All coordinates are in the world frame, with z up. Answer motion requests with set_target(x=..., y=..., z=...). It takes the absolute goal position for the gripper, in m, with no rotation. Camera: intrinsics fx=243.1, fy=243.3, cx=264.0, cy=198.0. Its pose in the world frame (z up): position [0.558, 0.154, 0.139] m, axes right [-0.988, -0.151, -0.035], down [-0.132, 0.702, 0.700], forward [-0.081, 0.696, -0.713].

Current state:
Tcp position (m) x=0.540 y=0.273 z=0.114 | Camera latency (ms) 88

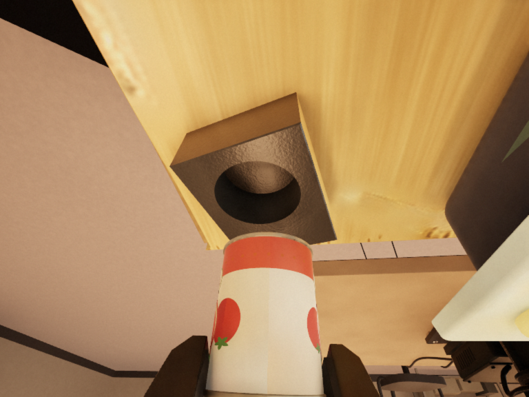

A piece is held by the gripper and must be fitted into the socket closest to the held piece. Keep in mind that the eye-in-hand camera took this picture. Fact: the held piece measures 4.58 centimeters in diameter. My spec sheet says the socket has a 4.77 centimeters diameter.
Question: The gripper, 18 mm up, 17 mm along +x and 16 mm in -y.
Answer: set_target(x=0.557, y=0.257, z=0.132)
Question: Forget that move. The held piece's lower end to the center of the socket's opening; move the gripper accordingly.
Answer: set_target(x=0.549, y=0.259, z=0.088)
